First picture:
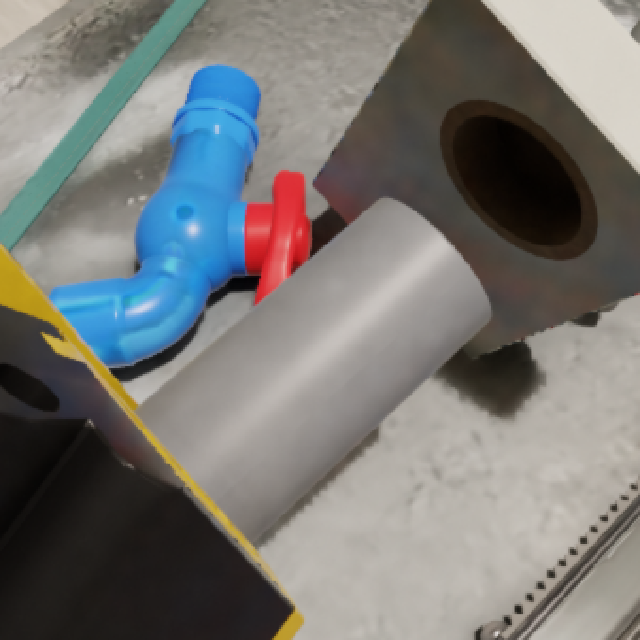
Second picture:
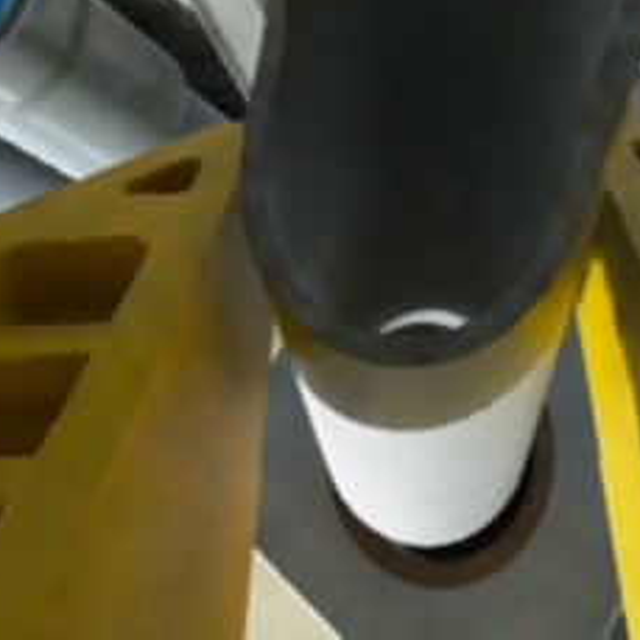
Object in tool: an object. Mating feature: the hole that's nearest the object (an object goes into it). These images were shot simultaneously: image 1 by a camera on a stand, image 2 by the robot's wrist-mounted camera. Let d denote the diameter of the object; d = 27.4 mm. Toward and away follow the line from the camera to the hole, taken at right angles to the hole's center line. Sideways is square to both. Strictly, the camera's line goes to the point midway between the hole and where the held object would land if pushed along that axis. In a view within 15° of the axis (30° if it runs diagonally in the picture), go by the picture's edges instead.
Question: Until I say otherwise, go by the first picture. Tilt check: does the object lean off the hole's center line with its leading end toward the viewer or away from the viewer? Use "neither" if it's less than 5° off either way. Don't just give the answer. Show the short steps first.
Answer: If it were straight, the object would be seen about 64° from end-on
It's seen about 74° from end-on
Its back end leans 74 - 64 = 10° away from the viewer, so its leading end points toward the viewer
Answer: toward

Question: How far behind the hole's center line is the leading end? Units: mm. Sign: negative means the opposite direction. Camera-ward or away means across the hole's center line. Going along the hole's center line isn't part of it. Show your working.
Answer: Leading end at (433, 260), hole at (514, 183)
Gap along the axis ≈ 21.3 mm
Pushed straight in, it lands at (511, 185)
Its miss has a component of 3.3 px away from the viewer
Scale that way ≈ 3.13 px/mm
Offset = 3.3 / 3.13 = 1.1 mm
Answer: 1.1

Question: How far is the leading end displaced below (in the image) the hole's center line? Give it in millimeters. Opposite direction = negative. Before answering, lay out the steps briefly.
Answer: Leading end at (433, 260), hole at (514, 183)
Gap along the axis ≈ 21.3 mm
Pushed straight in, it lands at (511, 185)
Its miss has a component of 0.1 px toward the bottom of the picture
Scale that way ≈ 5.68 px/mm
Offset = 0.1 / 5.68 = 0.0 mm
Answer: 0.0

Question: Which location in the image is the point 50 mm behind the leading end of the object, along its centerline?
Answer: (202, 467)

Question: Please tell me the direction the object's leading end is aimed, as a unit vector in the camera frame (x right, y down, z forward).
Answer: [0.73, -0.64, 0.22]

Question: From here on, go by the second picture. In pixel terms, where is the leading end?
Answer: (425, 419)

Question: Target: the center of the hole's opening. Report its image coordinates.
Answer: (438, 443)

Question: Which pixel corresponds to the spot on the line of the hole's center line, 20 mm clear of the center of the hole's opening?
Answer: (422, 428)

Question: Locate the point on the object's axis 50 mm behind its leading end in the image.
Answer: (421, 285)

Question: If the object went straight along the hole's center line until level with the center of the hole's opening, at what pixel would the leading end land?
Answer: (442, 437)

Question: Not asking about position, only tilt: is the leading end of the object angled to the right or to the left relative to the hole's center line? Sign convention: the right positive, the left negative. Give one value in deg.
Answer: -7
